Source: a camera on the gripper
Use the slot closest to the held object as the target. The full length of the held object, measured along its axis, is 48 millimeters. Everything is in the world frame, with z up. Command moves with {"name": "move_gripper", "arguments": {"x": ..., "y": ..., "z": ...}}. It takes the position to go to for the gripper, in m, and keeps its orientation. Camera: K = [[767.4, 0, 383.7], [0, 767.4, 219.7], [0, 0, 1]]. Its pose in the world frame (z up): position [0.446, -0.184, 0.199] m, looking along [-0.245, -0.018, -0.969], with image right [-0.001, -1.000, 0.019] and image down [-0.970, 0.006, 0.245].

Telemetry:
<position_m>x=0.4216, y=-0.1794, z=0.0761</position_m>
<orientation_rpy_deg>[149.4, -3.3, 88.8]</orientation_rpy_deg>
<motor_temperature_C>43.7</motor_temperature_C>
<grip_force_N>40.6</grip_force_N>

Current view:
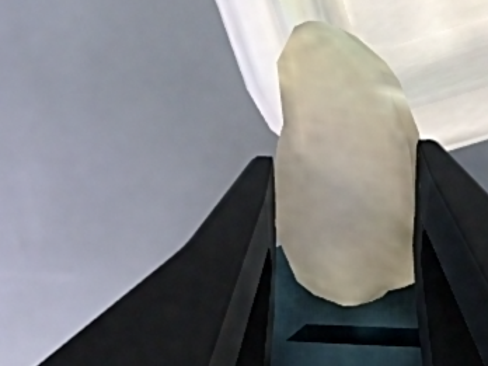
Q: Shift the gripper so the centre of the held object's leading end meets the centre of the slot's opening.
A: {"name": "move_gripper", "arguments": {"x": 0.4172, "y": -0.1805, "z": 0.0794}}
